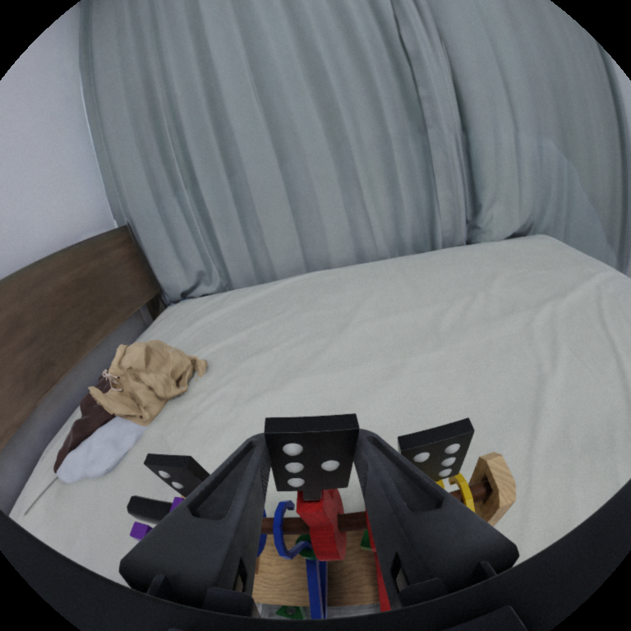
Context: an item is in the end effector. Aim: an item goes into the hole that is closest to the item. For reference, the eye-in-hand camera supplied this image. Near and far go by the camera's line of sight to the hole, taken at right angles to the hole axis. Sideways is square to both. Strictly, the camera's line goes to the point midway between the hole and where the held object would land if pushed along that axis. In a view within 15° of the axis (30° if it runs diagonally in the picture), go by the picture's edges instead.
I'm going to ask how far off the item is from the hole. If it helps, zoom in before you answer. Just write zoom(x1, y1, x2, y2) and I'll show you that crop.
zoom(260, 450, 360, 550)
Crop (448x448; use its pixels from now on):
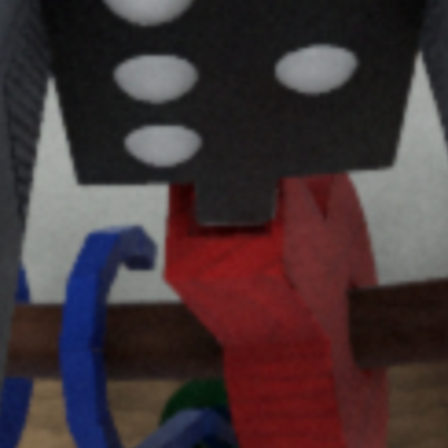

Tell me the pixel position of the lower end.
[235, 213]

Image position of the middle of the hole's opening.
[224, 209]

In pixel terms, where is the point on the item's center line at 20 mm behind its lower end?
[234, 127]

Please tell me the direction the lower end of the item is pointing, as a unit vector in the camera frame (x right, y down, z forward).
[-0.01, 0.89, 0.45]

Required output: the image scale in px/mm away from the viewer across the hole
7.3

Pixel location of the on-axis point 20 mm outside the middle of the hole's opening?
[174, 133]

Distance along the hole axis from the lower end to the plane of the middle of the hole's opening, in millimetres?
11.6 mm

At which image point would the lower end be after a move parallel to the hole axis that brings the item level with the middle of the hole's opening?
[261, 252]

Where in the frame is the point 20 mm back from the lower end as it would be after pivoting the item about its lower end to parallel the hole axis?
[180, 129]

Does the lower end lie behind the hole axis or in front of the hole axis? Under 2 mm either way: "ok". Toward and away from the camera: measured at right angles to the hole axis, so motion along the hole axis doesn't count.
in front

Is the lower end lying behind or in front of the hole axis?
in front

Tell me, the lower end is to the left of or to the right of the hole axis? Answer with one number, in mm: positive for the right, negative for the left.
+0.8

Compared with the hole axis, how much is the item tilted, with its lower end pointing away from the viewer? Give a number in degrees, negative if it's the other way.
+7.2

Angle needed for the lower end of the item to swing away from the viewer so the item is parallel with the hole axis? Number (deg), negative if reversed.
-7.2

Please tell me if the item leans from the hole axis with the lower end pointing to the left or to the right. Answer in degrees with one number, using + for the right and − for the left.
-12.4

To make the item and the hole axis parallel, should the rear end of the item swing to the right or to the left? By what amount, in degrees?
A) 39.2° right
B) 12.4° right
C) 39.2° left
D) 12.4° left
D

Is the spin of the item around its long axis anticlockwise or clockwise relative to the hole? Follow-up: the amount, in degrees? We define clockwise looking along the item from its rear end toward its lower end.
5.3° anticlockwise
